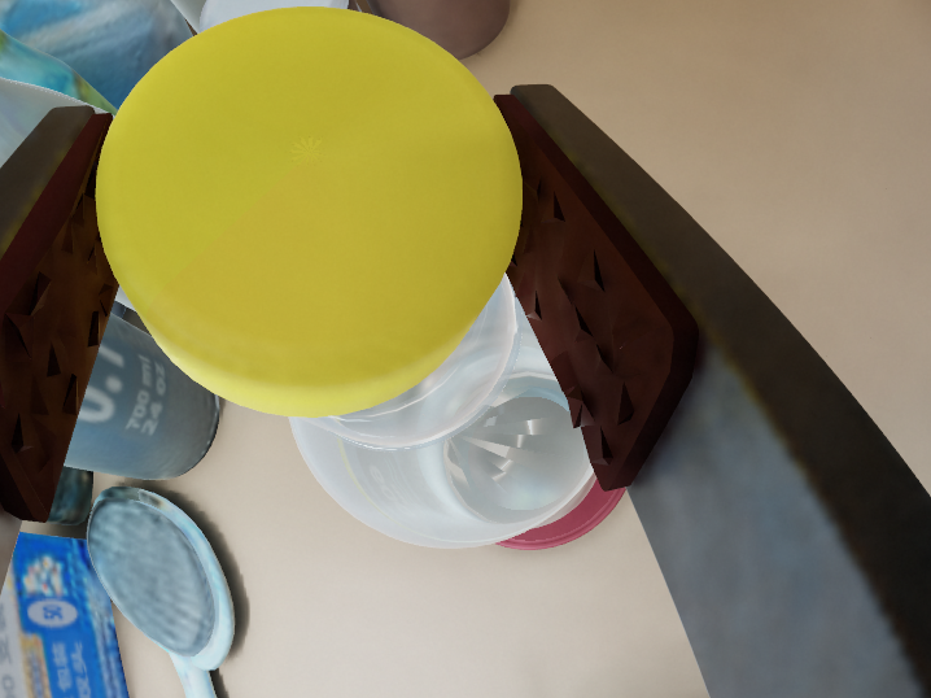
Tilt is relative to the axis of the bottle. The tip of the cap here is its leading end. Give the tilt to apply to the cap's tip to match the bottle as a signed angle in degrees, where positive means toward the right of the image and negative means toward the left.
+24°
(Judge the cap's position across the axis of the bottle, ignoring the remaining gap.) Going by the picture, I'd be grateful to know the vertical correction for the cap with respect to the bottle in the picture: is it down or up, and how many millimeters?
Down, 0.7 mm
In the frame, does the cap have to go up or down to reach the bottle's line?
It has to go down in the frame.
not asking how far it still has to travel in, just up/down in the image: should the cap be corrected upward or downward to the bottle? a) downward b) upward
a
